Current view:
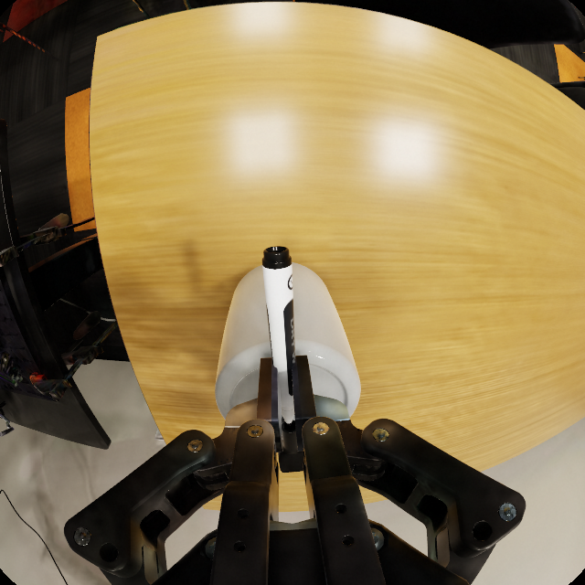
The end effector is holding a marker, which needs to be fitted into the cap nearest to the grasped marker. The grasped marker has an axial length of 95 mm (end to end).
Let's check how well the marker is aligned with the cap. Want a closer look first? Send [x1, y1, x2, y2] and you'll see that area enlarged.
[240, 370, 340, 470]
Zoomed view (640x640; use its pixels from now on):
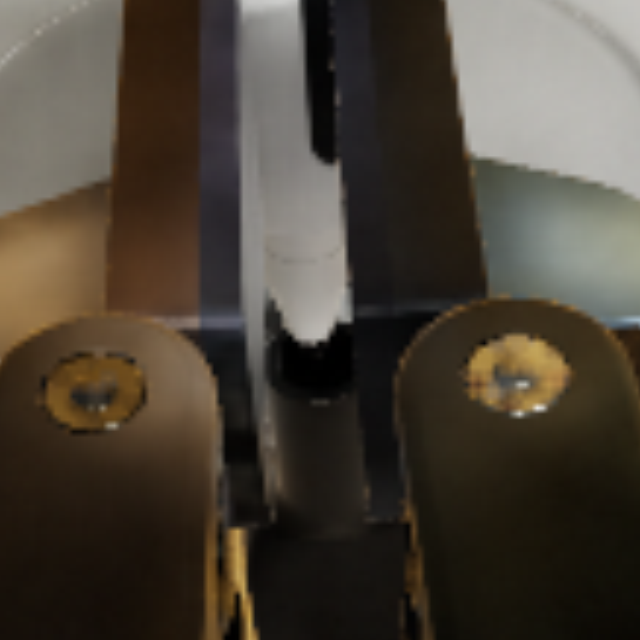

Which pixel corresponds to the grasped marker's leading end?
(313, 354)

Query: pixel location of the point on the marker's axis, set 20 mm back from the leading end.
(300, 200)

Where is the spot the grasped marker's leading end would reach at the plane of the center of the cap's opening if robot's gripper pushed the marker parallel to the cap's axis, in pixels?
(315, 375)

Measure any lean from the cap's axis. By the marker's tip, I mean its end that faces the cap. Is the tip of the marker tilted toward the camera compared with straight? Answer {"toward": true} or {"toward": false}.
{"toward": false}

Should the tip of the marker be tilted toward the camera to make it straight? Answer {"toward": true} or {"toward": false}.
{"toward": true}

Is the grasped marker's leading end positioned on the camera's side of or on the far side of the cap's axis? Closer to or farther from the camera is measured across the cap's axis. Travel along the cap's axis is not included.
Camera's side

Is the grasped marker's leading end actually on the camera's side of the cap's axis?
Yes
